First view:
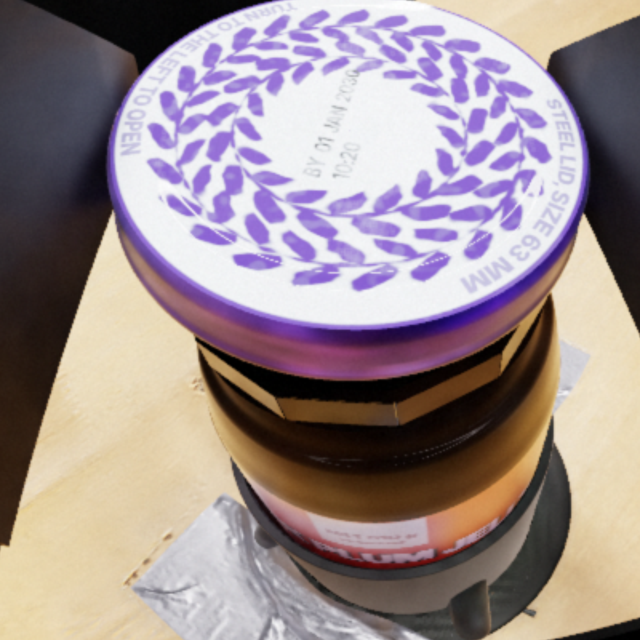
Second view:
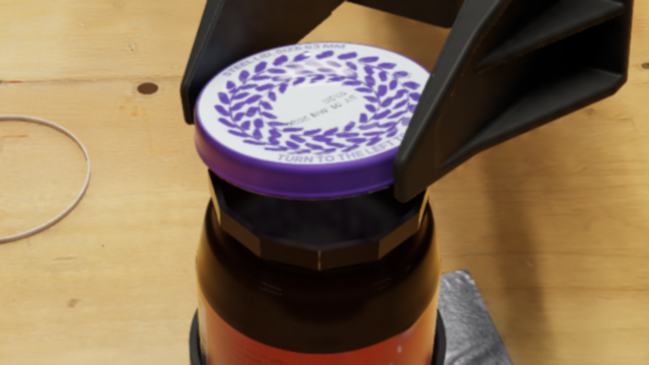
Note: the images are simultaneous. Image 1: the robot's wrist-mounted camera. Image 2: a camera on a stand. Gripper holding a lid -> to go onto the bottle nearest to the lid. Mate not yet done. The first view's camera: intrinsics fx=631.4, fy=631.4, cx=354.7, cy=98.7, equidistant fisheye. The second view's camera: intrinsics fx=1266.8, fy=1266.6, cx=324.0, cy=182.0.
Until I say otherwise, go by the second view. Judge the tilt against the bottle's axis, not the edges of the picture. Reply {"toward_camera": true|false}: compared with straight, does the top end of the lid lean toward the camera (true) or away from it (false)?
{"toward_camera": false}
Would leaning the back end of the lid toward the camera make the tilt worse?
No
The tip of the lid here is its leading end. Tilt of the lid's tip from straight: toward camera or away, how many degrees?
Toward, 9°
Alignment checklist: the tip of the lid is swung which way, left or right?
right
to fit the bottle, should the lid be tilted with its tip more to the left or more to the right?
left
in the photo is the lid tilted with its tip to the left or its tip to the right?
right
